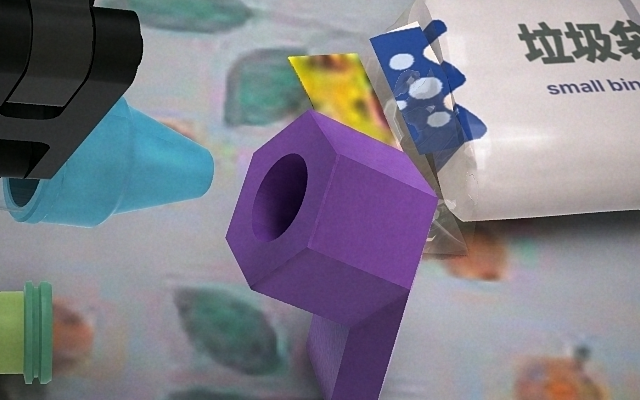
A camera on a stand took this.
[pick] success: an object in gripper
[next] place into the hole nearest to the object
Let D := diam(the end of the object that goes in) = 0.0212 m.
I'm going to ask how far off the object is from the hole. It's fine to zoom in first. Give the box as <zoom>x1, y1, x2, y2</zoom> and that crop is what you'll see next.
<zoom>100, 50, 410, 360</zoom>
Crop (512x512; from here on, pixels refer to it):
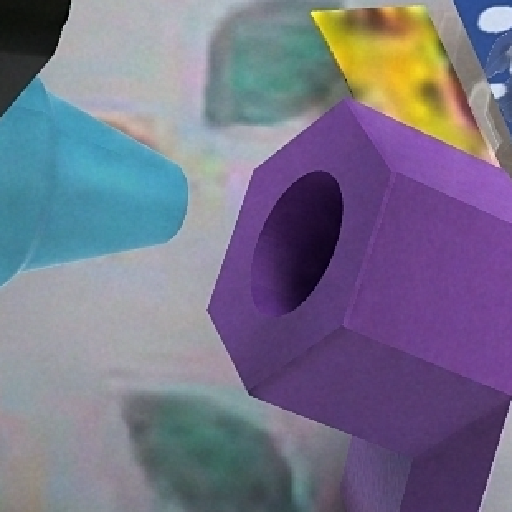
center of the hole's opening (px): [295, 243]
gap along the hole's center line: 22 mm
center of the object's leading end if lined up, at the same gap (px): [170, 190]

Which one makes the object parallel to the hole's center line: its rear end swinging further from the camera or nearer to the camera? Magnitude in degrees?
1 degree nearer
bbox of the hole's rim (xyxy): [250, 170, 342, 317]

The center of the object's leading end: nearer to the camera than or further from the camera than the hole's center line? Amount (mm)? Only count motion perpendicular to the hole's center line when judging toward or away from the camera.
2 mm nearer

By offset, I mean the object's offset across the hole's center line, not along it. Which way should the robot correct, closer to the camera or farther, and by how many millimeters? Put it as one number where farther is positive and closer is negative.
+2 mm
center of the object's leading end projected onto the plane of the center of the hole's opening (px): [298, 257]
